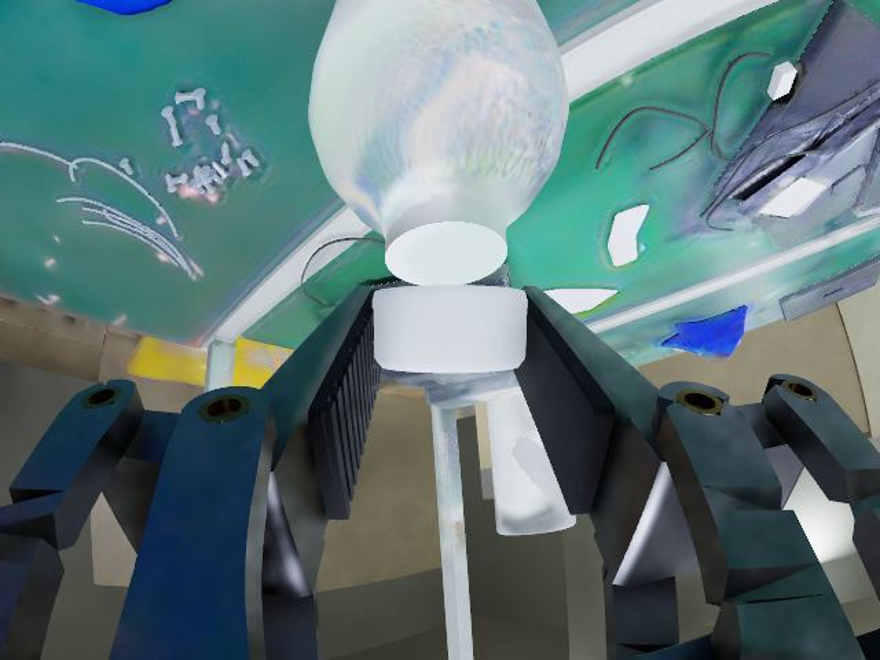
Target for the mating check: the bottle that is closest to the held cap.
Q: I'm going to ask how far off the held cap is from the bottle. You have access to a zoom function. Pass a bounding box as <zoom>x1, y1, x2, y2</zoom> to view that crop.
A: <zoom>330, 120, 580, 370</zoom>
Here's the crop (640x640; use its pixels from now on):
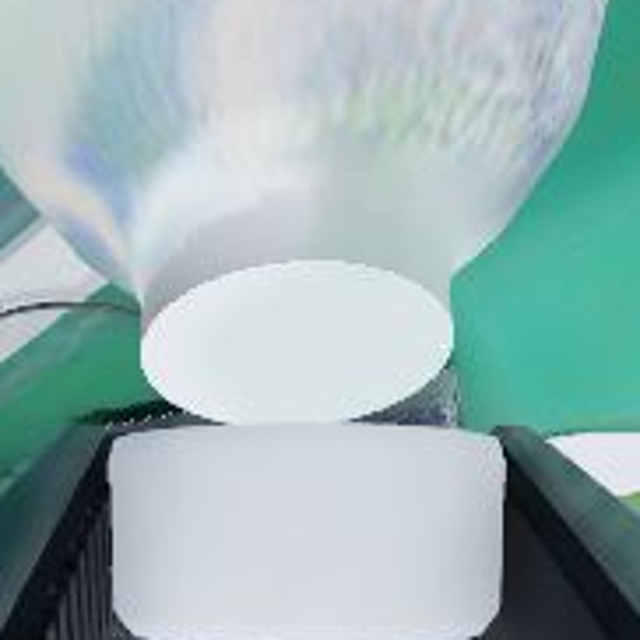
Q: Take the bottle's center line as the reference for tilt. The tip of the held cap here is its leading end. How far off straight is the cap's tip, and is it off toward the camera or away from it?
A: 21.7°, toward the camera
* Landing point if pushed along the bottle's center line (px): (298, 353)
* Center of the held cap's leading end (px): (306, 443)
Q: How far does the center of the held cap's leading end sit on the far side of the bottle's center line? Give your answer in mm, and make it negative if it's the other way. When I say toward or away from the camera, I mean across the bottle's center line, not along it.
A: -0.2
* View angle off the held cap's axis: 85.0°
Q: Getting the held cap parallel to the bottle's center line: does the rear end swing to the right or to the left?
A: Right
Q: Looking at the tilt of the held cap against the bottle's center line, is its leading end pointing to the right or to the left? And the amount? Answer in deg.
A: Right, 4.9°
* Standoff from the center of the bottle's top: 9.7 mm
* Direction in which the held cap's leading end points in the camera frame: [0.00, -1.00, 0.00]
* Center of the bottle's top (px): (298, 354)
